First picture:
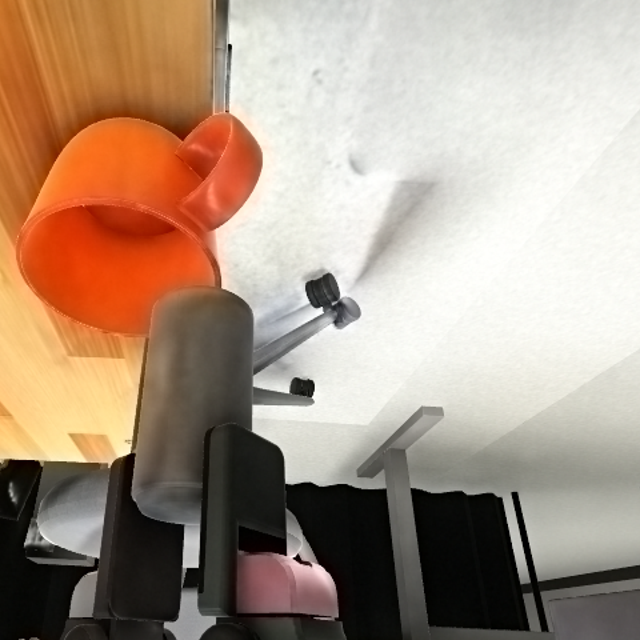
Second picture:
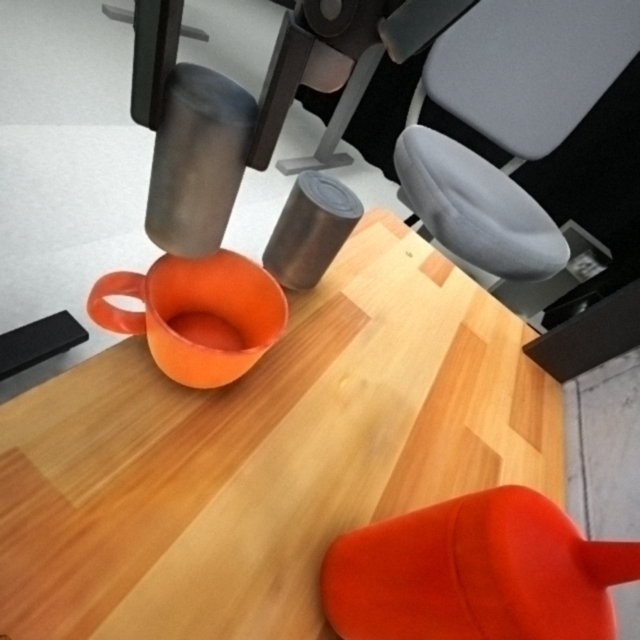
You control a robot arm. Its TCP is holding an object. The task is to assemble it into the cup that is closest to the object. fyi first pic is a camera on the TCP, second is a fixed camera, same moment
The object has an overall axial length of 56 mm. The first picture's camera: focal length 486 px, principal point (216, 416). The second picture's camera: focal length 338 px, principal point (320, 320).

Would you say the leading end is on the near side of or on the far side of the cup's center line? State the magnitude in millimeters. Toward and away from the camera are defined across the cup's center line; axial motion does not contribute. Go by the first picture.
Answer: near side, 5.2 mm
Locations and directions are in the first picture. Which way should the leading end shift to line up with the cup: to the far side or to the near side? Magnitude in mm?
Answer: far side, 5.2 mm
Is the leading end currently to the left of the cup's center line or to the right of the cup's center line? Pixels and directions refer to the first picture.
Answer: right
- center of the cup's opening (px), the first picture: (121, 281)
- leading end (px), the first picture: (203, 317)
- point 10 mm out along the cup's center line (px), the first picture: (116, 309)
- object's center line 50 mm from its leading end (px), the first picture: (191, 493)
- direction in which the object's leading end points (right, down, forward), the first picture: [0.04, -0.91, 0.42]
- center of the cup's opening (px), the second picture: (223, 294)
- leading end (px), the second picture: (184, 234)
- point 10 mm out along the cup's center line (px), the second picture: (229, 277)
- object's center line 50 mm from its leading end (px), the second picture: (214, 104)
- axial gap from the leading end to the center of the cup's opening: 12.3 mm
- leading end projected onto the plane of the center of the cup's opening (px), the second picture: (179, 257)
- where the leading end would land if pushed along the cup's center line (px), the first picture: (205, 282)
